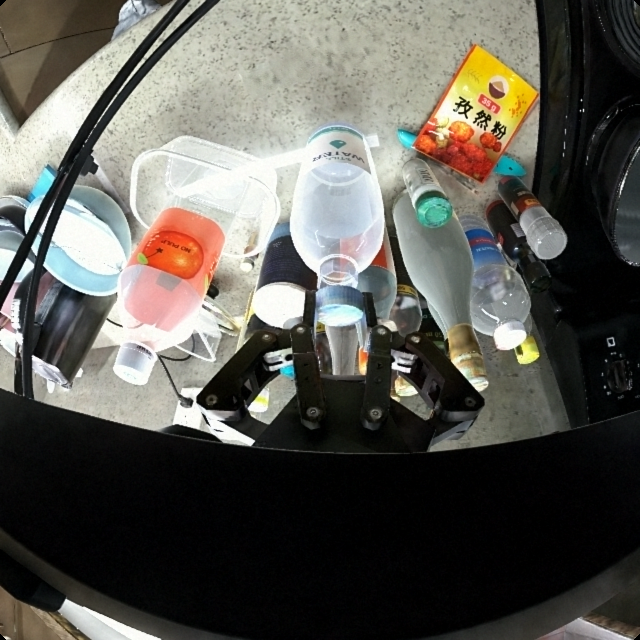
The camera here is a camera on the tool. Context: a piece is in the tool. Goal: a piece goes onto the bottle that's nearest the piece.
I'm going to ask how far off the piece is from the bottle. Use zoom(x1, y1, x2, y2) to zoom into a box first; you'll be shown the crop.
zoom(280, 240, 380, 340)
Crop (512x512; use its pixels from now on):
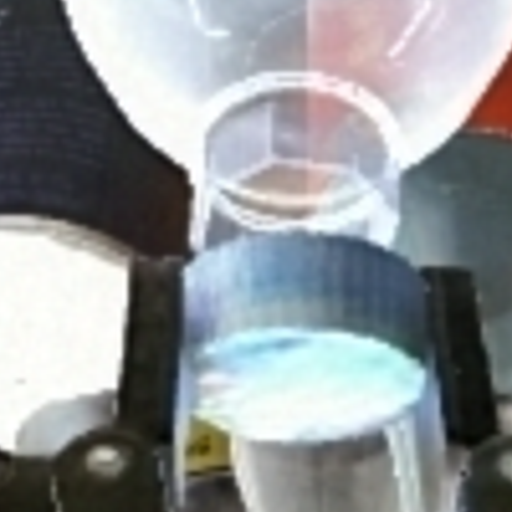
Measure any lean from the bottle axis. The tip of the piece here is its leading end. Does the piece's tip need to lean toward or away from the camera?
It needs to lean away from the camera.
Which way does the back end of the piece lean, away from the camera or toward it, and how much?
Away from the camera, 12 degrees.
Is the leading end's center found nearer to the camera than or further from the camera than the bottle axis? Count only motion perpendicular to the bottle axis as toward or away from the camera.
further
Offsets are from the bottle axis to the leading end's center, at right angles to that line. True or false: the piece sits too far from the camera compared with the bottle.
True
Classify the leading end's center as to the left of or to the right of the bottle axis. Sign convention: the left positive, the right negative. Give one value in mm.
-1.0
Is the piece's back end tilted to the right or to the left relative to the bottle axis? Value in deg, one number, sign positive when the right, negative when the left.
0
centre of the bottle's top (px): x=294, y=231
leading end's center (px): x=301, y=295
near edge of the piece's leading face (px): x=302, y=227
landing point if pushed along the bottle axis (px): x=301, y=262
